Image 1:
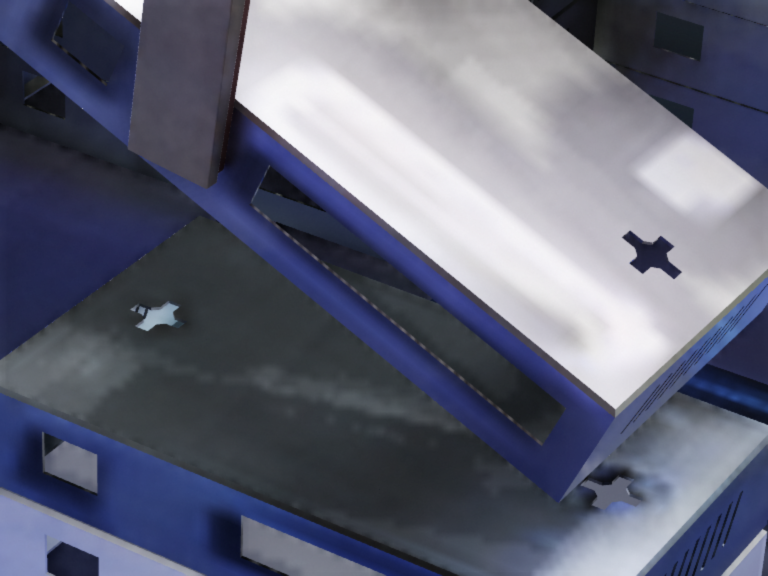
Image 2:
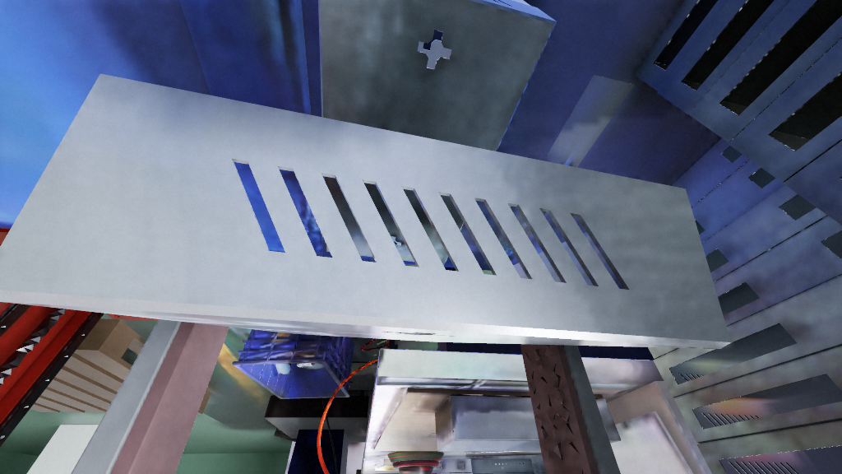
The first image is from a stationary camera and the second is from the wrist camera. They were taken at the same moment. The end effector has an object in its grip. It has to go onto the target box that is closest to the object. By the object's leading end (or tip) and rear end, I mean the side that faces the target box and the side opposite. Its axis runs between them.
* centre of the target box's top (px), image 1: x=374, y=402
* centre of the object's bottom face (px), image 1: x=374, y=166
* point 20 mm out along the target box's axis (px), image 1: x=378, y=329
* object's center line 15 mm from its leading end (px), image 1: x=400, y=118
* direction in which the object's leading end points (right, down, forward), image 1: [-0.37, 0.66, 0.65]
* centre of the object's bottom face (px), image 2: x=387, y=265
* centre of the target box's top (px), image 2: x=406, y=172
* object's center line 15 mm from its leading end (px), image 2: x=384, y=302
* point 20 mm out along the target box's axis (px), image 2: x=405, y=194
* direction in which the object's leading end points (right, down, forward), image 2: [0.05, -0.94, 0.34]
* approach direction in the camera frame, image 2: [-0.02, -0.74, 0.68]
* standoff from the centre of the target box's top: 66 mm
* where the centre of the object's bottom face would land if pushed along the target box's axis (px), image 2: x=394, y=171
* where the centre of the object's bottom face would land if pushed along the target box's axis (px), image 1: x=363, y=416

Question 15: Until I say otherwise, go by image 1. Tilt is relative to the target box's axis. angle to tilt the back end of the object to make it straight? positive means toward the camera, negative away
-11°

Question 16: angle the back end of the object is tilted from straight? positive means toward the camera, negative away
+11°

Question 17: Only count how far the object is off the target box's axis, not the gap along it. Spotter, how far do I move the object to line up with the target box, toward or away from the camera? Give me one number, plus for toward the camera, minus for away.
-6 mm

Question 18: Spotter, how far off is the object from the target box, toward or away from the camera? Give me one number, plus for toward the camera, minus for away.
+6 mm

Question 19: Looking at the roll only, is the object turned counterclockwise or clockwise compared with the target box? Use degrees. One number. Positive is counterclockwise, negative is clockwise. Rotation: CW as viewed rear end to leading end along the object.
-1

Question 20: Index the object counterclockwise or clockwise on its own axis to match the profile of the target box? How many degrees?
1 degree counterclockwise

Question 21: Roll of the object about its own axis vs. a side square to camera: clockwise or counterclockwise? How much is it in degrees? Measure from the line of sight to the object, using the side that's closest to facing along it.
17 degrees clockwise

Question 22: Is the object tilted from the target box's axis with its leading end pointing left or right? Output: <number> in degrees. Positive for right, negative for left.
-20

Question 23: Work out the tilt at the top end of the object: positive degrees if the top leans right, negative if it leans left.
+20°

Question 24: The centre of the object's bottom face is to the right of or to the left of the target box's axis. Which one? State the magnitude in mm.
3 mm left

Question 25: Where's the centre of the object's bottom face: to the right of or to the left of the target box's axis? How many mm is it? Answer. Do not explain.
3 mm left
